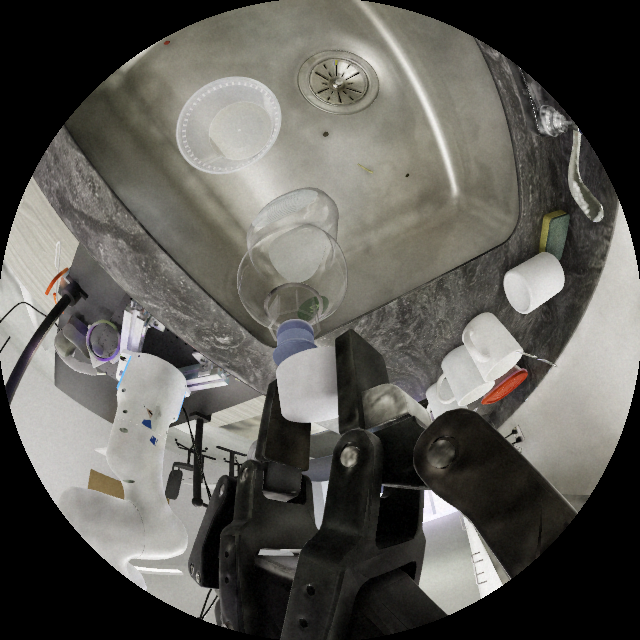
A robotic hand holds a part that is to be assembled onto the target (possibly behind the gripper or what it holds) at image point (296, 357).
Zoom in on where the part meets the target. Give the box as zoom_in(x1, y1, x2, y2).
zoom_in(220, 280, 370, 430)
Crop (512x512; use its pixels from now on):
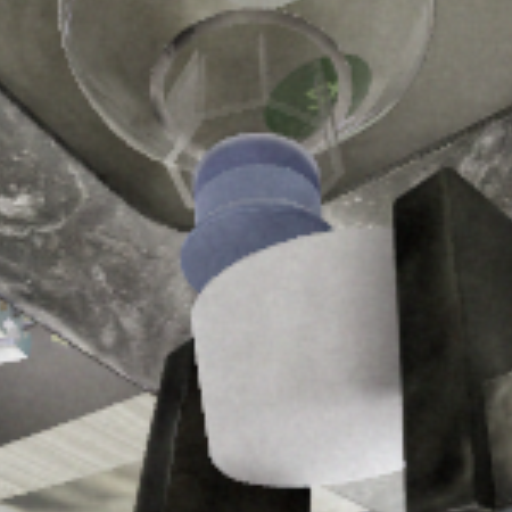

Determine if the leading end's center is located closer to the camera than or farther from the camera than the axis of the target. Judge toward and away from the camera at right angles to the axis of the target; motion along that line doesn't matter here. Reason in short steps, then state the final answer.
Leading end at [328, 304], target at [261, 264]
Gap along the axis ≈ 8.8 mm
Pushed straight on, it lands at [320, 246]
Its miss has a component of 12.4 px closer to the camera
Scale that way ≈ 4.99 px/mm
Offset = 12.4 / 4.99 = 2.5 mm
Answer: Closer

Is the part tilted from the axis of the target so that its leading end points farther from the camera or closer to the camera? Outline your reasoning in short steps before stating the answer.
Leading end at [328, 304]
10 mm back along its center line: [345, 382]
If it were straight, that would be at [339, 378]
The difference has a component of 5.8 px farther from the camera
At about 4.37 px/mm, that's 5.8 / 4.37 = 1.3 mm
Its tail end leans asin(1.3 / 10) = 7° that way, so its leading end points closer to the camera
Answer: Closer

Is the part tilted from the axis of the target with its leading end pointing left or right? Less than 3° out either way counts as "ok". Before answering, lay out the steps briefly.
Leading end at [328, 304]
10 mm back along its center line: [345, 382]
If it were straight, that would be at [339, 378]
The difference has a component of 6.5 px right
At about 9.16 px/mm, that's 6.5 / 9.16 = 0.7 mm
Its tail end leans asin(0.7 / 10) = 4° that way, so its leading end points left
Answer: Left

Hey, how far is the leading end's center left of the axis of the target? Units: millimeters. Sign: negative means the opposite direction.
-7.6

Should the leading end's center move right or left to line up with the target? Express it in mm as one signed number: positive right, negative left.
-7.6

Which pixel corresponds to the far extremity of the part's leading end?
[329, 357]

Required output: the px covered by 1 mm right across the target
7.9

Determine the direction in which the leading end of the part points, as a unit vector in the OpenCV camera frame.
[-0.19, -0.75, 0.63]

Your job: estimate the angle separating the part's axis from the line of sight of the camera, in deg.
63°

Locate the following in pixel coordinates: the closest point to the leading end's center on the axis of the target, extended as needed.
[265, 322]
